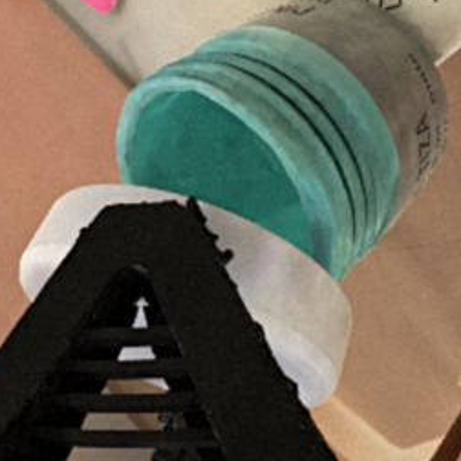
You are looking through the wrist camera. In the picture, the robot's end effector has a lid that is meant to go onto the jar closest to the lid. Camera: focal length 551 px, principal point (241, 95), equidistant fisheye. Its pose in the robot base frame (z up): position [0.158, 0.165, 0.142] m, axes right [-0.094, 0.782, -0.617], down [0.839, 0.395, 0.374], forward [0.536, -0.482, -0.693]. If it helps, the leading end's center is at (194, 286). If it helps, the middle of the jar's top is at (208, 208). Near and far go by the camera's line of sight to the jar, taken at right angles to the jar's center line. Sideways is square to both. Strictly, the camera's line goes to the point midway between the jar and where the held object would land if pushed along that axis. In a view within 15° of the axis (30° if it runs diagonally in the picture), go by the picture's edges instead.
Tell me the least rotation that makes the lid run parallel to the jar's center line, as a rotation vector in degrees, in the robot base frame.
[21, -13, 0]
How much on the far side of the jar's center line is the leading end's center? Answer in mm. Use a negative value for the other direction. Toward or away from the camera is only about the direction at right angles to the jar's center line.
-0.6
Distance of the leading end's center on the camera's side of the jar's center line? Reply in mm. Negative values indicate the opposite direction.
0.6
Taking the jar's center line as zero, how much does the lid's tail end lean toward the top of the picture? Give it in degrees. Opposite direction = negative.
-24.5
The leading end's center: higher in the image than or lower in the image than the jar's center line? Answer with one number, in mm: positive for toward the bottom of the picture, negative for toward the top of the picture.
11.7
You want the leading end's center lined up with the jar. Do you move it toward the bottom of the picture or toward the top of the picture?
Up
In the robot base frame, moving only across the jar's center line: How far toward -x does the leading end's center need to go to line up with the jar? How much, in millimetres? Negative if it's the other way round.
5.1
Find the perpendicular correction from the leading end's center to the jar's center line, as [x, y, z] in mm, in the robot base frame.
[-5.1, -10.5, 0.0]
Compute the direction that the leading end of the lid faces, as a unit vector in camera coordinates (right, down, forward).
[0.30, -0.66, 0.69]
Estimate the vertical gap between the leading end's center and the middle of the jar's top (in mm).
16.5 mm
